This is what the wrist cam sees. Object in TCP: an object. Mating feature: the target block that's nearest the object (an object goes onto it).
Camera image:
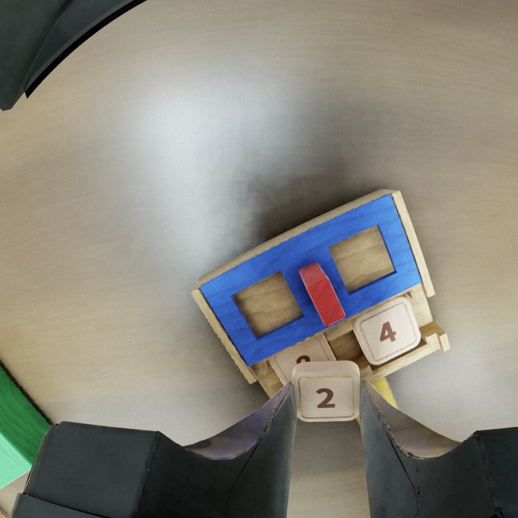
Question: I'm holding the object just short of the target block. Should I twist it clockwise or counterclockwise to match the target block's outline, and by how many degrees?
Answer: Counterclockwise, 21 degrees.
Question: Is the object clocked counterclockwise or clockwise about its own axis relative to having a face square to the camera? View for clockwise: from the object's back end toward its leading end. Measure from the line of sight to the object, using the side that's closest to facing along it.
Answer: Counterclockwise
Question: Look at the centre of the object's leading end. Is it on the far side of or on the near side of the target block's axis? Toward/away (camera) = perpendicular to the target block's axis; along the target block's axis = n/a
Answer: Far side
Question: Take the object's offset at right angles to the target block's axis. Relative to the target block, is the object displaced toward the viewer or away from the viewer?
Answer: Away from the viewer
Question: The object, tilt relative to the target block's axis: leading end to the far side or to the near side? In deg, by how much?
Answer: 2° to the near side
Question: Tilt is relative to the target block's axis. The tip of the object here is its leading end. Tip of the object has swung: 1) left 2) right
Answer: 2
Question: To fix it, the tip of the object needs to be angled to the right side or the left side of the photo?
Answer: It needs to be angled to the left side.
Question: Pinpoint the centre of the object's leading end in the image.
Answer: (327, 387)
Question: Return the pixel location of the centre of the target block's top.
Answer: (304, 364)
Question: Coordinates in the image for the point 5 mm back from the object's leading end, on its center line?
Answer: (326, 394)
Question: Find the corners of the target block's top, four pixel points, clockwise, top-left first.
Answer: (263, 354), (319, 327), (343, 374), (291, 398)
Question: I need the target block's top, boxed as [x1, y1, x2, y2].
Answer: [263, 327, 343, 398]
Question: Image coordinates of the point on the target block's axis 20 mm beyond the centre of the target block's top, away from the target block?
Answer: (311, 388)
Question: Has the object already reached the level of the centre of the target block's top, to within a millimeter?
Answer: No
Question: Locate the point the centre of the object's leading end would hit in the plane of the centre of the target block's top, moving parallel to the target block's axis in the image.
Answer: (320, 368)
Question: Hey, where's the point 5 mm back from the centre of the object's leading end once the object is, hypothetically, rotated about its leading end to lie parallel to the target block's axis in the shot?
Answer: (329, 393)
